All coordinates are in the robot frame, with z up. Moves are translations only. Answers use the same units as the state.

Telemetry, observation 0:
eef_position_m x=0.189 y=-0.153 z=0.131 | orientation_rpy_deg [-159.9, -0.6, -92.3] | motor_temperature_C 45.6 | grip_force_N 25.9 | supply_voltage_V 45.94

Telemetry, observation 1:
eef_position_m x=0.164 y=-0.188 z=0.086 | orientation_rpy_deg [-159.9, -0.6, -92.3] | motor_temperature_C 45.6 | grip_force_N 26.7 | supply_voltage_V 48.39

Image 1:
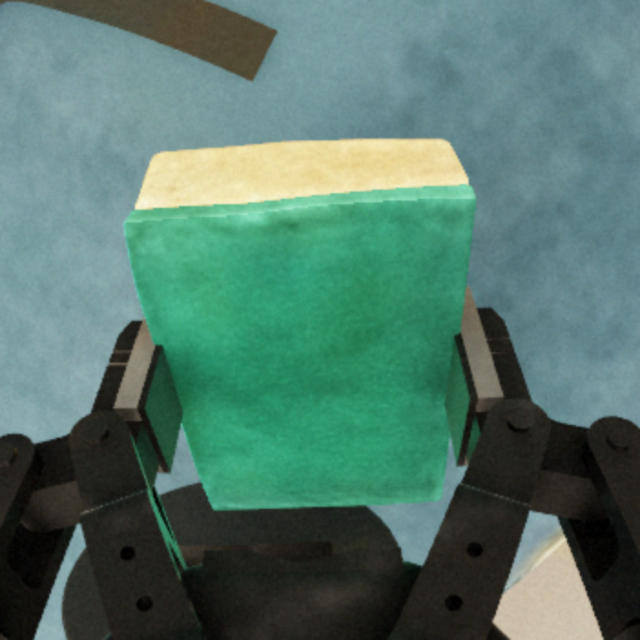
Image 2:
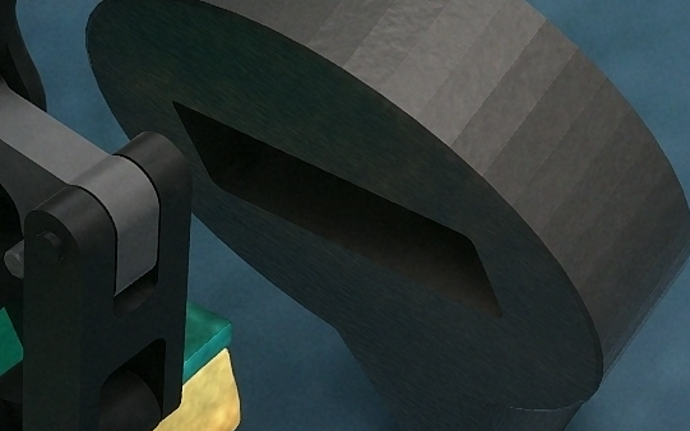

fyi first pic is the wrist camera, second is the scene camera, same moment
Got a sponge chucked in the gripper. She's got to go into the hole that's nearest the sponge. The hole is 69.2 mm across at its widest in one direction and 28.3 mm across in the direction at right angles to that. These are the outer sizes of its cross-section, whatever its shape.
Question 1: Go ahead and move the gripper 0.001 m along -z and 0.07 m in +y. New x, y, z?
x=0.164 y=-0.118 z=0.085
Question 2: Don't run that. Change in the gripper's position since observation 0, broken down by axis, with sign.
x=-0.025 y=-0.035 z=-0.045
